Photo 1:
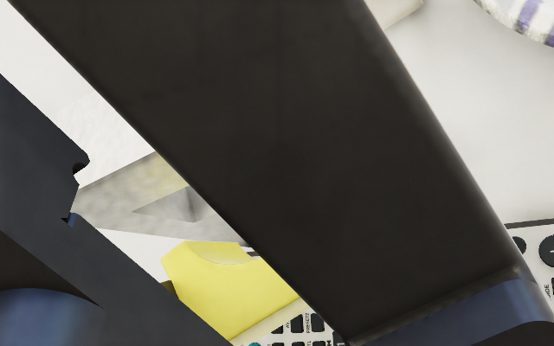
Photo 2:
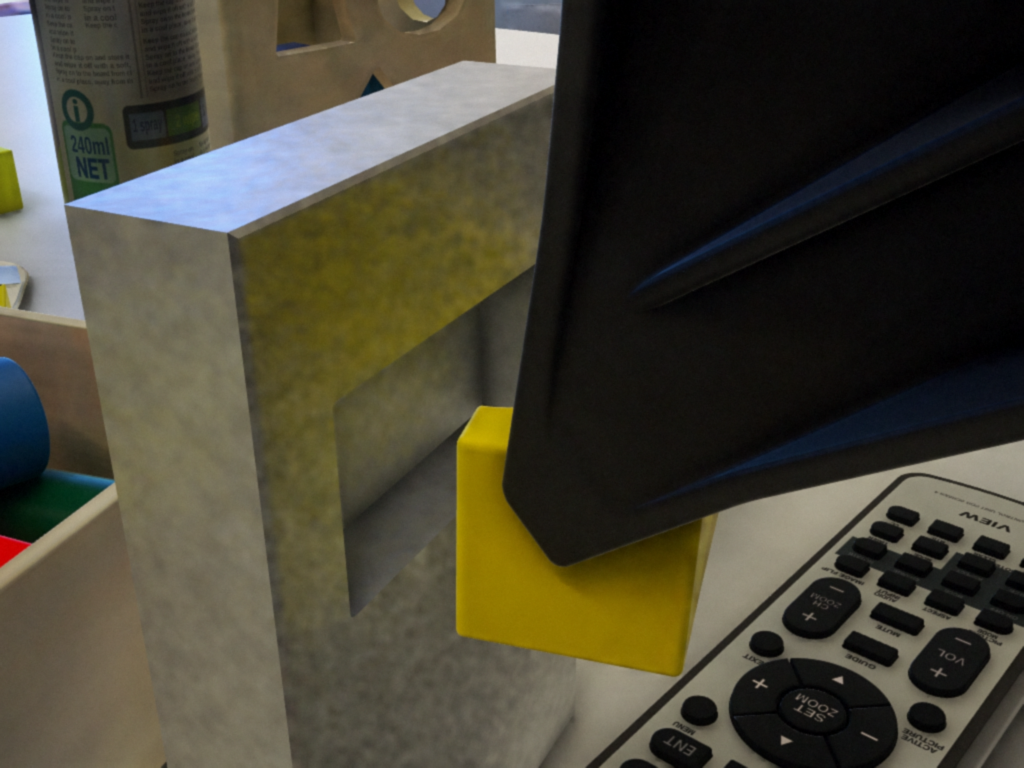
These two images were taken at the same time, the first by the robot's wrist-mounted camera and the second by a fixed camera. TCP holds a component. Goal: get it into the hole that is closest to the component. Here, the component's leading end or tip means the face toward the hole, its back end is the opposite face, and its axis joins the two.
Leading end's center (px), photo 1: [264, 205]
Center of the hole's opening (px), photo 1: [249, 180]
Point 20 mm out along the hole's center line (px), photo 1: [267, 246]
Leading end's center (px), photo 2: [517, 429]
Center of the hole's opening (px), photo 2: [461, 415]
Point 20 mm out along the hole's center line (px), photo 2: [587, 443]
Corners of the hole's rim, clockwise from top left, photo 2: [332, 404], [551, 248], [550, 422], [350, 620]
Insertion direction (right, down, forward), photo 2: [-0.89, -0.19, 0.41]
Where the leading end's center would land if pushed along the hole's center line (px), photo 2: [467, 417]
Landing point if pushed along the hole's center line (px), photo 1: [256, 178]

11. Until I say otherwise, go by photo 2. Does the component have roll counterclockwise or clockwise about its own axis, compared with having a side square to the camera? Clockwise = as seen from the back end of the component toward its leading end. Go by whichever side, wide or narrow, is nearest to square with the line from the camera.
Counterclockwise

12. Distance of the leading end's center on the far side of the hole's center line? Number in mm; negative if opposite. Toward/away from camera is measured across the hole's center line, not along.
+2

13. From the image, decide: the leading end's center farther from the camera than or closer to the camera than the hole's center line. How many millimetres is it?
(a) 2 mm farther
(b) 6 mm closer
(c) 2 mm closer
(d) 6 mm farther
a

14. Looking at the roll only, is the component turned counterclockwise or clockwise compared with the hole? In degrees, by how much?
Counterclockwise, 1 degree

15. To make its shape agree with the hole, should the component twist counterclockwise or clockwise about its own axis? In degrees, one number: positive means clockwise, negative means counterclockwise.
+1

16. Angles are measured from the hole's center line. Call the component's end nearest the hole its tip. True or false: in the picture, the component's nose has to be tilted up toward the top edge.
True

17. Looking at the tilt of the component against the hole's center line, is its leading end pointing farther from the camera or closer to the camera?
Closer

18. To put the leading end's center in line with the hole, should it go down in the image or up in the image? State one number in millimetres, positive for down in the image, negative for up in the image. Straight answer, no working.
0

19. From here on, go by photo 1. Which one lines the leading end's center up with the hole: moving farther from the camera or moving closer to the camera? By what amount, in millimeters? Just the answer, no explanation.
0 mm

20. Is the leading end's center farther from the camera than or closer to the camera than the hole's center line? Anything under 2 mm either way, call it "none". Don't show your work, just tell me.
none
